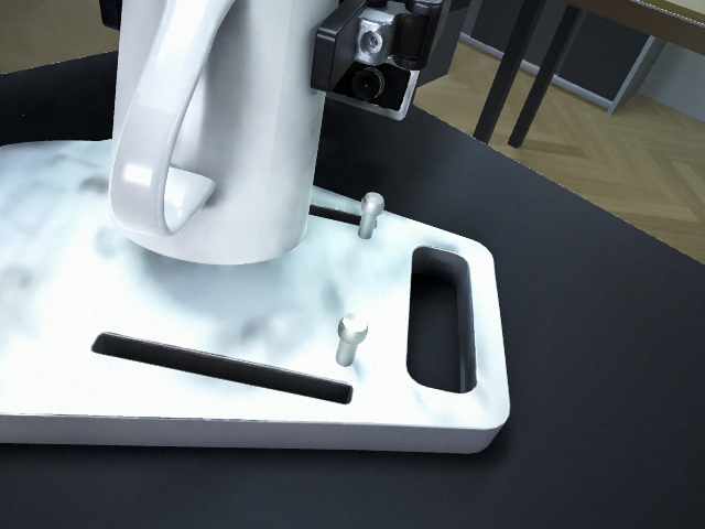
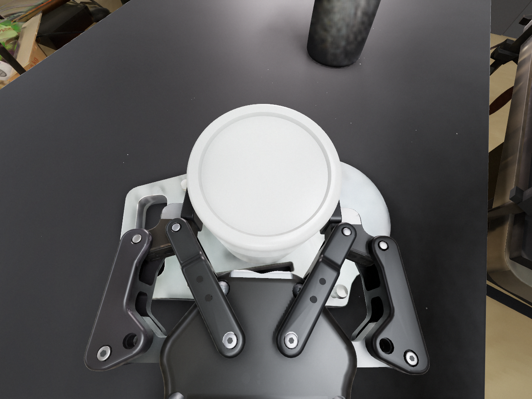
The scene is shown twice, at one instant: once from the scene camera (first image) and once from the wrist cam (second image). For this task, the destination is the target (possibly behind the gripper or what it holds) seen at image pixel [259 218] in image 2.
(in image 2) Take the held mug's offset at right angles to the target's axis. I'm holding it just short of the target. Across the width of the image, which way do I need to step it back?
To the left.
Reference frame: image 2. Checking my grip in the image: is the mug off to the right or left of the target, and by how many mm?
Right, 1 mm
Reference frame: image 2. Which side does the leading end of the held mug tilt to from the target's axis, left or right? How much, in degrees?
1 deg left
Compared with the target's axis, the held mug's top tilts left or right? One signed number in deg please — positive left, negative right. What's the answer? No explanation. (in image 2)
-1
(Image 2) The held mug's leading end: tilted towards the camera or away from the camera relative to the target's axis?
away
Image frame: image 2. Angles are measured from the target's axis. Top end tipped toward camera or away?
toward
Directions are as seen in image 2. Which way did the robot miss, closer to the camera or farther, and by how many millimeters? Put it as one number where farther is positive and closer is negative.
-8 mm
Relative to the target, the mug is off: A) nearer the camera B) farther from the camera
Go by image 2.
A
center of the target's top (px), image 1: (206, 259)
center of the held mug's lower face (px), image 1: (211, 214)
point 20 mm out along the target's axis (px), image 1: (206, 226)
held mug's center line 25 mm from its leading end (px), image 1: (217, 161)
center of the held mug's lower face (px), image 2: (260, 218)
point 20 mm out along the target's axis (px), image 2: (259, 210)
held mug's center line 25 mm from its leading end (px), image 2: (261, 213)
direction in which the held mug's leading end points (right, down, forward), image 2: [-0.04, 0.24, 0.97]
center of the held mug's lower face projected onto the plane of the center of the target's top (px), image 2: (260, 225)
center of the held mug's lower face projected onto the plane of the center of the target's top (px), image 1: (211, 247)
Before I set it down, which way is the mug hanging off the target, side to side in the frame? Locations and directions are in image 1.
Right
